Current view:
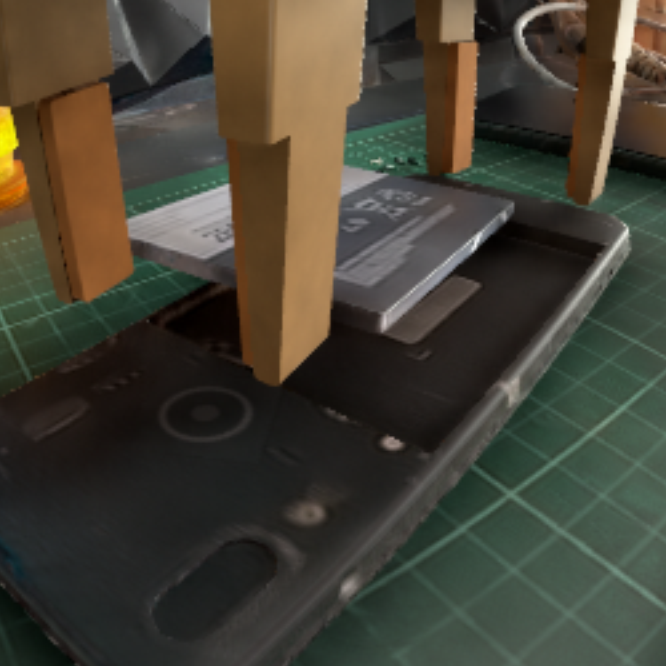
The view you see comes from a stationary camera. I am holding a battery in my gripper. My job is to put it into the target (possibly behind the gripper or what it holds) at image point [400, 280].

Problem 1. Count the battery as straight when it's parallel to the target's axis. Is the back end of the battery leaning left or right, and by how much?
Right, 6°

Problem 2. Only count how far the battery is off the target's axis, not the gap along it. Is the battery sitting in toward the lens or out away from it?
out

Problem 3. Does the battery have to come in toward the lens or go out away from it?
in

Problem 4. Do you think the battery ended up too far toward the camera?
No

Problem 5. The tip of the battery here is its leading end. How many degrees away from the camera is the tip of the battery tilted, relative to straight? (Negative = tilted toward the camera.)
-5°

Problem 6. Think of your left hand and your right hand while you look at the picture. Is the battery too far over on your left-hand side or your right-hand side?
It's too far over on the left-hand side.

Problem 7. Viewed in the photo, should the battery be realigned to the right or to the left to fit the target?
Right

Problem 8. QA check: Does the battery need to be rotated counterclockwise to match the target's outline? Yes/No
No

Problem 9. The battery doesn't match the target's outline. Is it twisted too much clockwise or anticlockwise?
anticlockwise

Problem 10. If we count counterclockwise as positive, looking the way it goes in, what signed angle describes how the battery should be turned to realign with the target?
-8°
